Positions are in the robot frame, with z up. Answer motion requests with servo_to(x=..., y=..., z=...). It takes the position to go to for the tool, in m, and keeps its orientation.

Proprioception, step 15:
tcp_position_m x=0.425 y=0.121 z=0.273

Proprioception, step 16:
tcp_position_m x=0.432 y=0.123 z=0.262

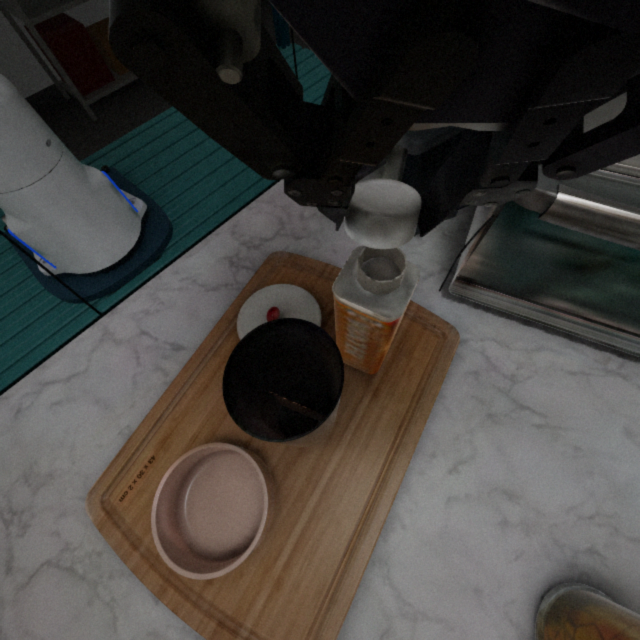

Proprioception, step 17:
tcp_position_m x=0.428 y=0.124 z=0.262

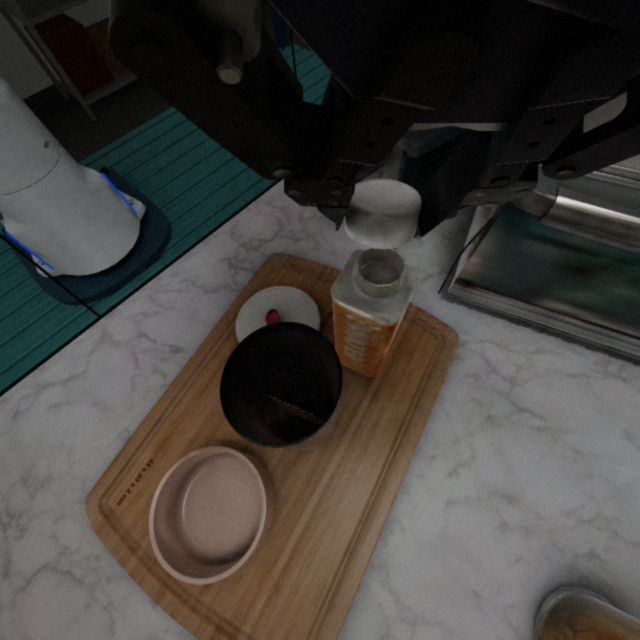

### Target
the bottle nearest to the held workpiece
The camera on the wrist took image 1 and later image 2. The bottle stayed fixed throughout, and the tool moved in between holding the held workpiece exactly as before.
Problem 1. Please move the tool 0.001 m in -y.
servo_to(x=0.428, y=0.123, z=0.262)
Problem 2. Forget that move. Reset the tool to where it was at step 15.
servo_to(x=0.425, y=0.121, z=0.273)
